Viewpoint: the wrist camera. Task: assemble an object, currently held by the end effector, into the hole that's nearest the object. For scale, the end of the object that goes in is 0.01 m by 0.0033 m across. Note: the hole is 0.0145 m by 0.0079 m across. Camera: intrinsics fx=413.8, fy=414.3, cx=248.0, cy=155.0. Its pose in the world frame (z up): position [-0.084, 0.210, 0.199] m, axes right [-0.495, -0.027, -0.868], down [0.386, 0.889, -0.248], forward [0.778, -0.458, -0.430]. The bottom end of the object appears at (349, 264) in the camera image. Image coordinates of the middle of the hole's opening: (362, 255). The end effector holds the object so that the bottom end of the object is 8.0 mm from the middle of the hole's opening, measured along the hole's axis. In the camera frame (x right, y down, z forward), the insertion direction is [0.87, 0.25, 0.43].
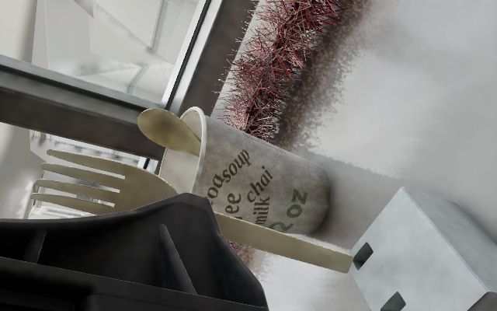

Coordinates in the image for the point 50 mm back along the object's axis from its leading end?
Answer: (265, 239)
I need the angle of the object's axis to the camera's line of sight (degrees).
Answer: 51°
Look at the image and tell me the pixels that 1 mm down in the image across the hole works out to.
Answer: 2.0
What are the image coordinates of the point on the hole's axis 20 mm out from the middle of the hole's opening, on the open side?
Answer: (332, 250)
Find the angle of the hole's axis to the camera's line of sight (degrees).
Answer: 47°
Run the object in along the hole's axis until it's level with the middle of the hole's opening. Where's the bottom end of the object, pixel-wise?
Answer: (360, 266)
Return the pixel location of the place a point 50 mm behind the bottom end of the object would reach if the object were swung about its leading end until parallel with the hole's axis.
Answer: (265, 249)
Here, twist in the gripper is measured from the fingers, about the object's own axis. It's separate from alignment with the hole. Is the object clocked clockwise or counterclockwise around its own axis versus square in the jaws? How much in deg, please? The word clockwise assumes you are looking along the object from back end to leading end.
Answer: counterclockwise, 24°
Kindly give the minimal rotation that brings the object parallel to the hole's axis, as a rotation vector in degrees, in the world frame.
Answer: [-6, -1, 0]
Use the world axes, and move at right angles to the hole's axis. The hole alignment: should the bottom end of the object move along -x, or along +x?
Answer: -x
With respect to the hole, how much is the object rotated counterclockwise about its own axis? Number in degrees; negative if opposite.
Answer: 25
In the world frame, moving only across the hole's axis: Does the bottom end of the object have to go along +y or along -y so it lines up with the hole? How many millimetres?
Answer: -y, 5 mm
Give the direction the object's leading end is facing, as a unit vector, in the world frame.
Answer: [-0.02, 0.10, -0.99]
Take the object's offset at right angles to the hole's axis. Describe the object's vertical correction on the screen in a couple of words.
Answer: Move it up
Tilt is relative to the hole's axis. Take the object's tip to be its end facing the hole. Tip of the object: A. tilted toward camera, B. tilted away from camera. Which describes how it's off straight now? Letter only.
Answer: A
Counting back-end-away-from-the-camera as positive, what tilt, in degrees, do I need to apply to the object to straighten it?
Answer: -3 degrees
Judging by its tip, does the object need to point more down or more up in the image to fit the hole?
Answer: up
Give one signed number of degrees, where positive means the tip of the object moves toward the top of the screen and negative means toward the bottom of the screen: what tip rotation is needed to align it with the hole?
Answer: 5
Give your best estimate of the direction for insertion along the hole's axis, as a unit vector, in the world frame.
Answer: [0.00, 0.00, -1.00]
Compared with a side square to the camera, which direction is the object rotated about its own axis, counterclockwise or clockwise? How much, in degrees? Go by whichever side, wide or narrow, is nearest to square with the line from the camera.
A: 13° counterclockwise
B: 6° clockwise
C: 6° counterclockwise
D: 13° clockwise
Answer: D
